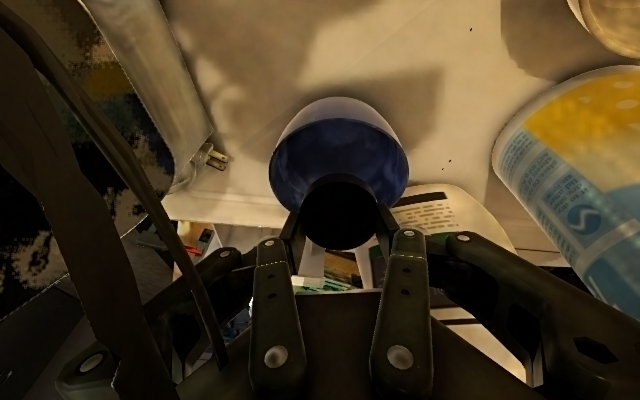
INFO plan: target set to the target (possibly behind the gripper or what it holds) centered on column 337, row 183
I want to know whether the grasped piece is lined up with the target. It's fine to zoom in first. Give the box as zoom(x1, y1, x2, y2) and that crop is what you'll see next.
zoom(230, 20, 460, 250)
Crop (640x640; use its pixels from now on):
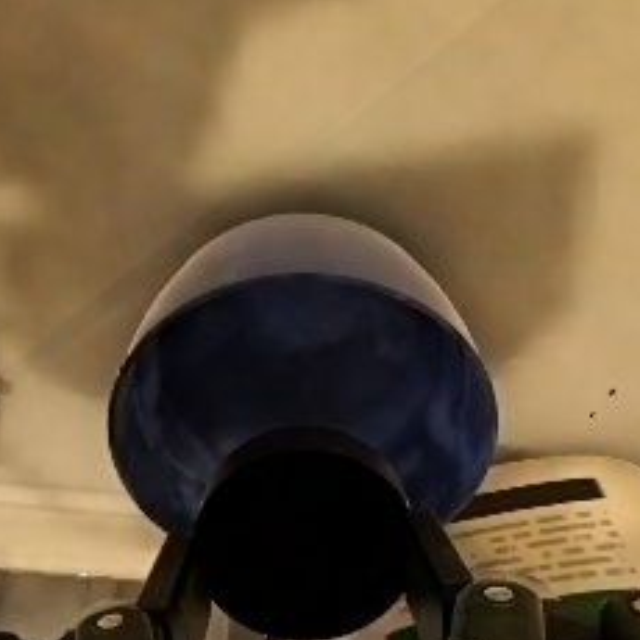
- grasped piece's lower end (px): (303, 521)
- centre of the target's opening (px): (297, 456)
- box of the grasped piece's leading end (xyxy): [201, 425, 407, 604]
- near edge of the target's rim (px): (295, 279)
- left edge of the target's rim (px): (115, 459)
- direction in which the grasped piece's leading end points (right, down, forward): [0.07, -0.45, 0.89]
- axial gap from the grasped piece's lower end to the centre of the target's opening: 30.0 mm
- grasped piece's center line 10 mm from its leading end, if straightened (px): (303, 553)
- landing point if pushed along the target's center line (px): (301, 441)
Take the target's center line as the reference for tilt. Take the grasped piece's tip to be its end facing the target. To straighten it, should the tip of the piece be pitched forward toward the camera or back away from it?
The tip should be pitched forward toward the camera.
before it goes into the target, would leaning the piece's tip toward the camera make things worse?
no
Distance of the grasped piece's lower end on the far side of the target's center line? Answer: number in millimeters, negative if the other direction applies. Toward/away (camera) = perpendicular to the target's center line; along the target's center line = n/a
-5.5
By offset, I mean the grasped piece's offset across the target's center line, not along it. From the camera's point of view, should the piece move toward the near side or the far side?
Toward the far side.
